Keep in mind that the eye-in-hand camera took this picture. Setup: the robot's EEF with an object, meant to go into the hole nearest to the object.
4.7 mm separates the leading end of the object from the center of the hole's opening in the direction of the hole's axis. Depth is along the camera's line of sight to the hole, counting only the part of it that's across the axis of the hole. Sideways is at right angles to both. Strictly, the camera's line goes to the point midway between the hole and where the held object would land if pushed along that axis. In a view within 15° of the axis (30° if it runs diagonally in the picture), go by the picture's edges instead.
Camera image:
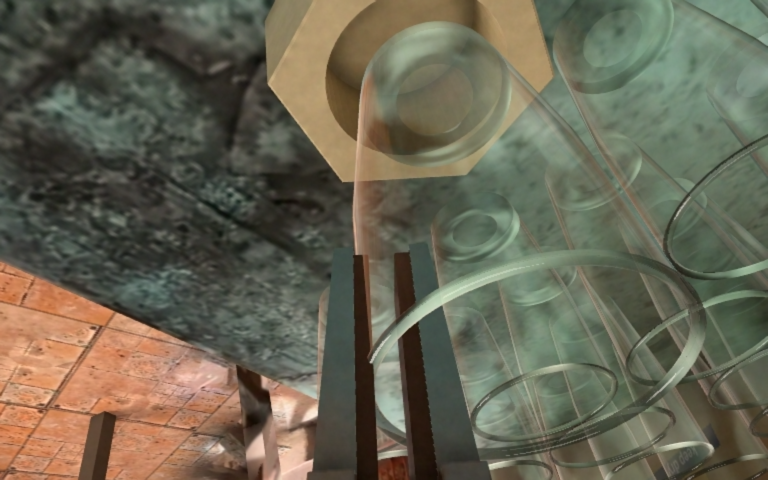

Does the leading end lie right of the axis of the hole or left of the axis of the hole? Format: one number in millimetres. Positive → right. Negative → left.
3
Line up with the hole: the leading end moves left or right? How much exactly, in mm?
3 mm left
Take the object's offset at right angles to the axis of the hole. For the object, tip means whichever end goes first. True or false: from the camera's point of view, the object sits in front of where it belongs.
False
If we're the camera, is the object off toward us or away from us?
away from us
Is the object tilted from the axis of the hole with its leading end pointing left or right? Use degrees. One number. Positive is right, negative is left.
1
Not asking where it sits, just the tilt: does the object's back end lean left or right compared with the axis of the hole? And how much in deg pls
1° left
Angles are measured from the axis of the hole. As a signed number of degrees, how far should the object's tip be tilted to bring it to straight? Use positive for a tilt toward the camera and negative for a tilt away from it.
+5°
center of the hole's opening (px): (417, 80)
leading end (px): (431, 92)
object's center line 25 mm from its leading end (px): (446, 134)
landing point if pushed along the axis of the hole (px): (428, 84)
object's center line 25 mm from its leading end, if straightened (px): (451, 138)
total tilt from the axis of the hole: 5°
